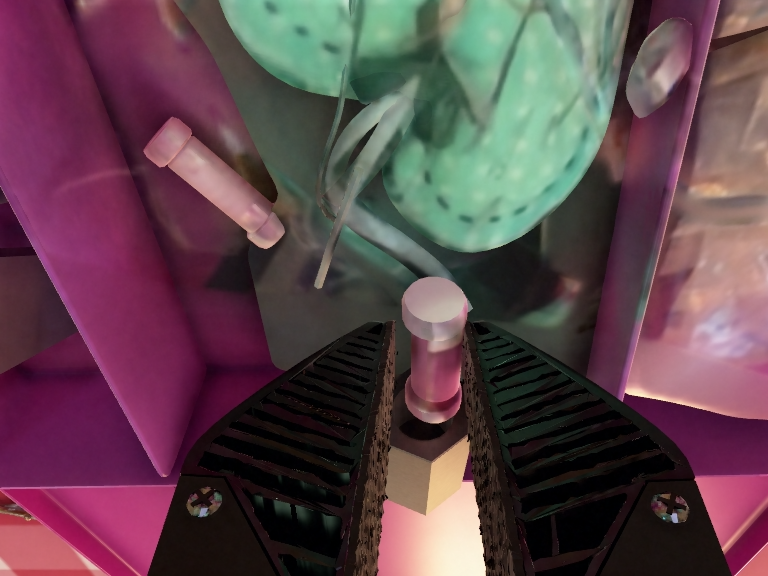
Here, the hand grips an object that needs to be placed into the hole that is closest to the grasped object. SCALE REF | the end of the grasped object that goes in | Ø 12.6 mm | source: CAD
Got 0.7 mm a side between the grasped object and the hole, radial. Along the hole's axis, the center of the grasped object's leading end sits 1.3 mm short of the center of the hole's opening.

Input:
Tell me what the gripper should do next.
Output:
Swing the object's back end 6° nearer to the camera, pivoting on its leading end. Shift the object 2 mm to the left and 2 mm nearer to the camera. Then slide it straight in.
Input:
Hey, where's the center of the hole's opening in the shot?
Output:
(423, 410)
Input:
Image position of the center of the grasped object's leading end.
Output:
(432, 400)
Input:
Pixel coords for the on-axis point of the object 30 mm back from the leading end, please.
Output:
(441, 319)
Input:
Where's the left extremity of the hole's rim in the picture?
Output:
(391, 407)
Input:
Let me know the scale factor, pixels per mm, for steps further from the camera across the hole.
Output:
4.1
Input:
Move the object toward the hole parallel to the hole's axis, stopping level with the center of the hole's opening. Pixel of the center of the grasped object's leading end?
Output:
(432, 403)
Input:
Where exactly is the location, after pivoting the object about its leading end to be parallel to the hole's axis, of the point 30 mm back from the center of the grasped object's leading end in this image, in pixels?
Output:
(439, 333)
